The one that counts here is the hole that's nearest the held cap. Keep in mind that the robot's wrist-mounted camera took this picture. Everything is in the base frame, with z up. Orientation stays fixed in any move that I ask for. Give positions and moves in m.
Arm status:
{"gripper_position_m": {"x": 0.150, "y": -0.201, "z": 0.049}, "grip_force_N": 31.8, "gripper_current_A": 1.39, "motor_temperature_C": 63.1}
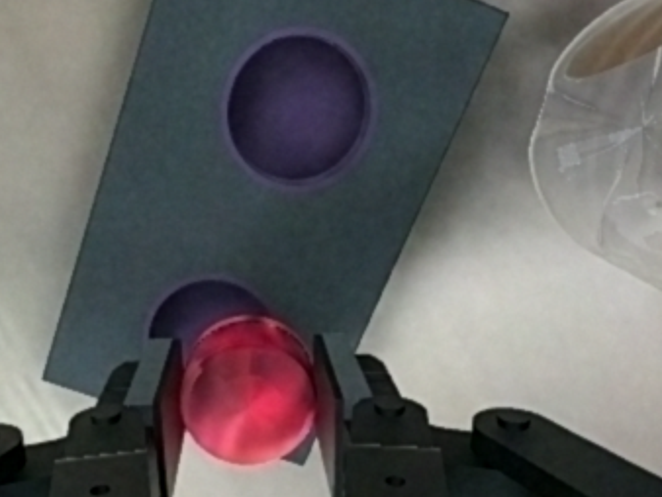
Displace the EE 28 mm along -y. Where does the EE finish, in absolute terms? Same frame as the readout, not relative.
{"x": 0.150, "y": -0.229, "z": 0.049}
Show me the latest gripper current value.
1.39 A
